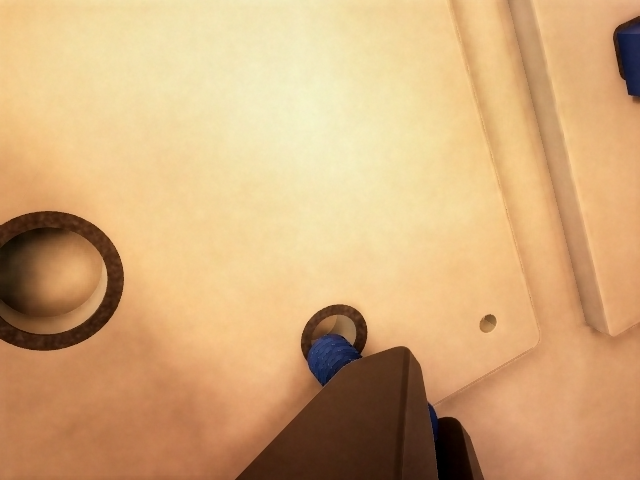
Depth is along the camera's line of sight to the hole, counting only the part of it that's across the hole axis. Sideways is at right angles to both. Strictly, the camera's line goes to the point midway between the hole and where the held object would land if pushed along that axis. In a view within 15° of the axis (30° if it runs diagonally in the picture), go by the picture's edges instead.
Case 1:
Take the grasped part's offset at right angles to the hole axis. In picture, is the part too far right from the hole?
No
